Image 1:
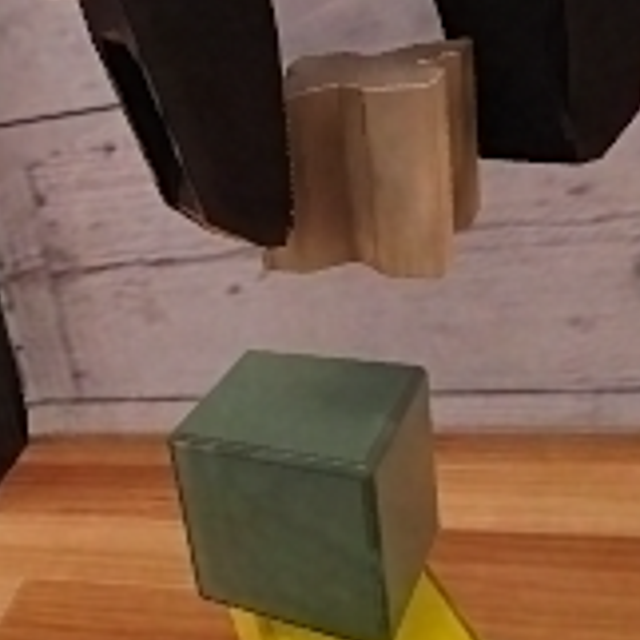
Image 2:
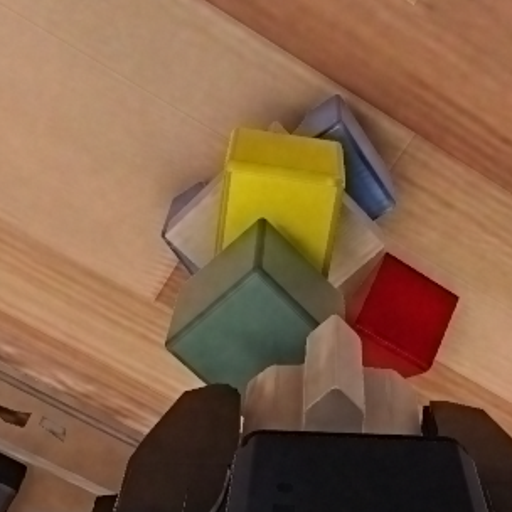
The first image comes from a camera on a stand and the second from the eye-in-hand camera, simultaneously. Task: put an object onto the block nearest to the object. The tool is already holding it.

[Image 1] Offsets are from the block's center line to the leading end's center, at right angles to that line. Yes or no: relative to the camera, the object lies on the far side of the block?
Yes
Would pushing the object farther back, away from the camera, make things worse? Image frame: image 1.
Yes
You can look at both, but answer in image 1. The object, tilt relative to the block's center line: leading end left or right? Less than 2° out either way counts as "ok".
ok
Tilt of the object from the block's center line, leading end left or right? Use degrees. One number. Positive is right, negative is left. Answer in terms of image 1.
0
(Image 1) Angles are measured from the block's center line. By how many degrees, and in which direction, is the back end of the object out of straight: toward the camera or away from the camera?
2°, toward the camera
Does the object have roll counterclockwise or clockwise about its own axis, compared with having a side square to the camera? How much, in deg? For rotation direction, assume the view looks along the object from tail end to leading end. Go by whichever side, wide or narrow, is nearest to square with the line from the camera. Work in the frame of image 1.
clockwise, 18°
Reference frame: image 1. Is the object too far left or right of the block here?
right
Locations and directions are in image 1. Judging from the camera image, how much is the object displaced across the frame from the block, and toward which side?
13.1 mm toward the right
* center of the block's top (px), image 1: (297, 398)
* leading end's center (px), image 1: (372, 240)
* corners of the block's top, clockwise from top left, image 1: (244, 345), (428, 360), (370, 470), (161, 436)
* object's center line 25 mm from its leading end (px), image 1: (356, 67)
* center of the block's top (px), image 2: (255, 352)
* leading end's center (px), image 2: (330, 387)
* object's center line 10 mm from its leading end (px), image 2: (331, 416)
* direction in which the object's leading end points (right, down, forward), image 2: [0.03, -0.51, 0.86]
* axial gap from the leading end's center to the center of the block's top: 19.3 mm
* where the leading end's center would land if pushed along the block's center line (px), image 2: (329, 340)
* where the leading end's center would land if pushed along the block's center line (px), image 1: (385, 359)
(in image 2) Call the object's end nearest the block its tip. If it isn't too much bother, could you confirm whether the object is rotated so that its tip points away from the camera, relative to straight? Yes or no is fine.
No
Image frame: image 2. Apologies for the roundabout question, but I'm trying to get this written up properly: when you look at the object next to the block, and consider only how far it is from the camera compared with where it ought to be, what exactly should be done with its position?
Move it farther from the camera
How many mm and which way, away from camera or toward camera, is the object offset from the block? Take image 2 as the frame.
3.7 mm toward the camera.
